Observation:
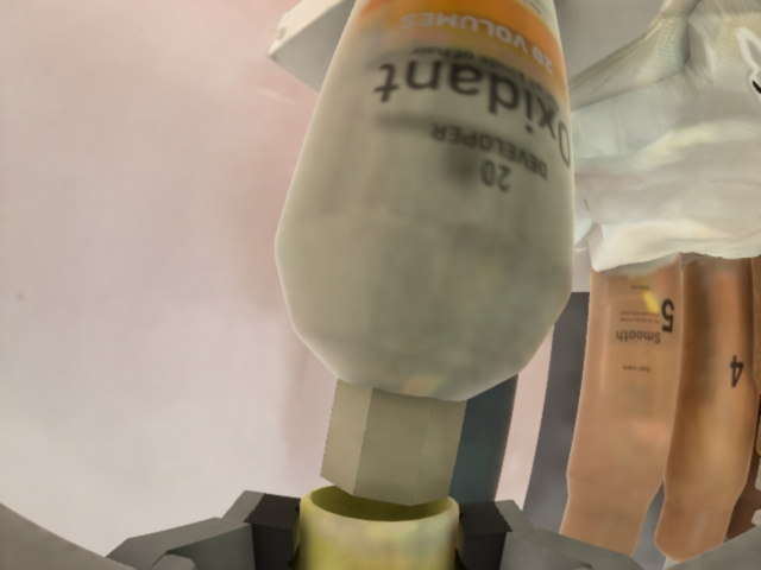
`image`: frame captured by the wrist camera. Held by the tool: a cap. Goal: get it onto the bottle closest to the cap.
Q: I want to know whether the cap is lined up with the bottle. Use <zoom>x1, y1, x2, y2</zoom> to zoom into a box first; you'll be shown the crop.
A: <zoom>250, 300, 520, 570</zoom>
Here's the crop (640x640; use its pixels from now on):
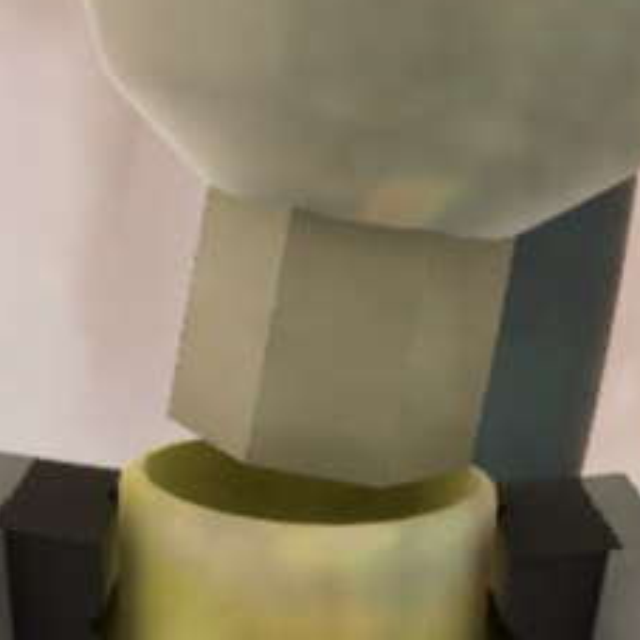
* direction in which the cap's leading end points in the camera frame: [0.05, -0.96, 0.28]
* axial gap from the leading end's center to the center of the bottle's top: 4 mm
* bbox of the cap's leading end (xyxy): [119, 430, 497, 533]
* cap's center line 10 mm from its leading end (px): [303, 570]
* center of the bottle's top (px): [320, 430]
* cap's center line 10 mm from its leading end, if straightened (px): [290, 566]
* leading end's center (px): [309, 472]
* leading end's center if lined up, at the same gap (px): [313, 467]
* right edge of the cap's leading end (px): [496, 476]
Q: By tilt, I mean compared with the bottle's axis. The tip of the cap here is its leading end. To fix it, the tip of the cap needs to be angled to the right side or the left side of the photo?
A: It needs to be angled to the right side.
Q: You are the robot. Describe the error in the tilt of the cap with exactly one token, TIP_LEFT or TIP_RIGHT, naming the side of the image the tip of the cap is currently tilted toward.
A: TIP_LEFT
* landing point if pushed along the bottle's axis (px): [316, 435]
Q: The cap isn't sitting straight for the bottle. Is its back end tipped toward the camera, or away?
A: Toward
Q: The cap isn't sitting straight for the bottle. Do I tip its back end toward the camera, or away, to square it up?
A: Away
